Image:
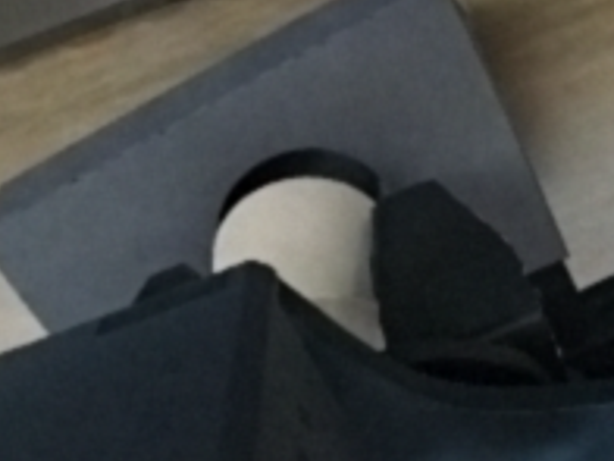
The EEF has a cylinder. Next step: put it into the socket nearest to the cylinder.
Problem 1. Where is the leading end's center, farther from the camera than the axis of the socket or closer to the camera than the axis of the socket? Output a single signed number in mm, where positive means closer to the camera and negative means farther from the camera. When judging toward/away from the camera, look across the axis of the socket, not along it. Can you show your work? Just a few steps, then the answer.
Leading end at (304, 252), socket at (306, 230)
Gap along the axis ≈ 11.6 mm
Pushed straight in, it lands at (296, 222)
Its miss has a component of 10.8 px closer to the camera
Scale that way ≈ 4.85 px/mm
Offset = 10.8 / 4.85 = 2.2 mm
=> 2.2
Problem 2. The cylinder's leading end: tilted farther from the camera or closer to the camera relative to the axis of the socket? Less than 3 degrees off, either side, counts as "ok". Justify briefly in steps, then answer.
If it were straight, the cylinder would be seen about 29° from end-on
It's seen about 35° from end-on
Its rear end leans 35 - 29 = 6° farther from the camera, so its leading end points closer to the camera
=> closer
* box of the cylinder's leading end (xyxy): [214, 176, 393, 320]
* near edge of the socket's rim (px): (285, 150)
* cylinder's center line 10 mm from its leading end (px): (306, 288)
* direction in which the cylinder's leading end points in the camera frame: [-0.05, -0.39, 0.92]
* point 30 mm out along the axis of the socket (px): (331, 319)
